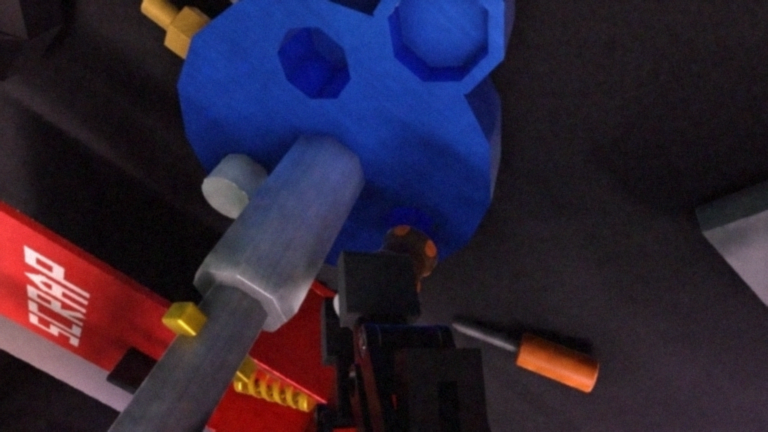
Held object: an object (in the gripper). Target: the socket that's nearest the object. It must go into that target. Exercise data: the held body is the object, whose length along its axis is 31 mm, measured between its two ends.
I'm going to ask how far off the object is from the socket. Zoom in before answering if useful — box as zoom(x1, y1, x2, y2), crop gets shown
zoom(360, 170, 490, 300)
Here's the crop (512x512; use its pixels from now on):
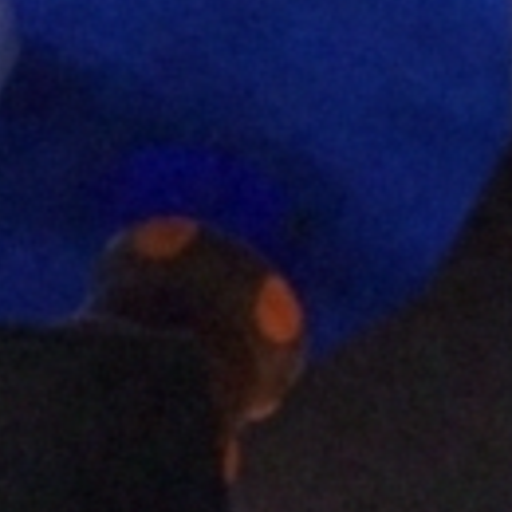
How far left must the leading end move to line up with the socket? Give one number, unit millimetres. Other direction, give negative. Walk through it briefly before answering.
Leading end at [210, 298], socket at [197, 232]
Gap along the axis ≈ 6.3 mm
Pushed straight in, it lands at [230, 243]
Its miss has a component of 34.8 px right
Scale that way ≈ 12.25 px/mm
Offset = 34.8 / 12.25 = 2.8 mm
Answer: 2.8
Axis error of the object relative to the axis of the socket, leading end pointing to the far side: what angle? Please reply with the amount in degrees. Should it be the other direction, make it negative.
1
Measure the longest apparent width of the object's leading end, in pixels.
228
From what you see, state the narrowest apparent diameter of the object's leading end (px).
146
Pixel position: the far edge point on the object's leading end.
[184, 365]
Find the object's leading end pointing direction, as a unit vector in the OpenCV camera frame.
[0.49, -0.57, 0.65]
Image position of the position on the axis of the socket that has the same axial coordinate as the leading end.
[176, 287]
